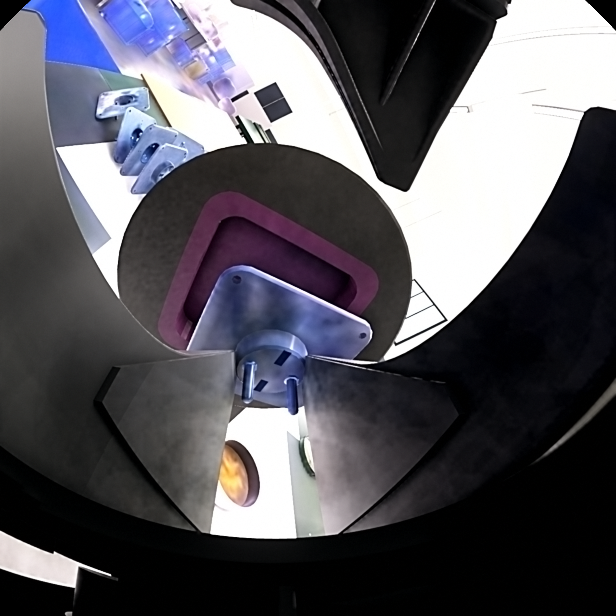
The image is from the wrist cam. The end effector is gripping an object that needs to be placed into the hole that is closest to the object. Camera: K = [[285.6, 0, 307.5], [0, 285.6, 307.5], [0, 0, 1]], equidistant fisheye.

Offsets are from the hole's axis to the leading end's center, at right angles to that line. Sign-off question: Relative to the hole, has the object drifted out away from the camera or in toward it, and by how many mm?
Out away from the camera, 10 mm
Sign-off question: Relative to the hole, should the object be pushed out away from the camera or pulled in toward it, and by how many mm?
In toward the camera, 10 mm
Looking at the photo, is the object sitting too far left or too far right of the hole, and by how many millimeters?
Too far right, 5 mm
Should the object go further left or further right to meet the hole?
left
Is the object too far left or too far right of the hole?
right
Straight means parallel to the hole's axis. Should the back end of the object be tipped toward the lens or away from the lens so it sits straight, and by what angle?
Toward the lens, 5°
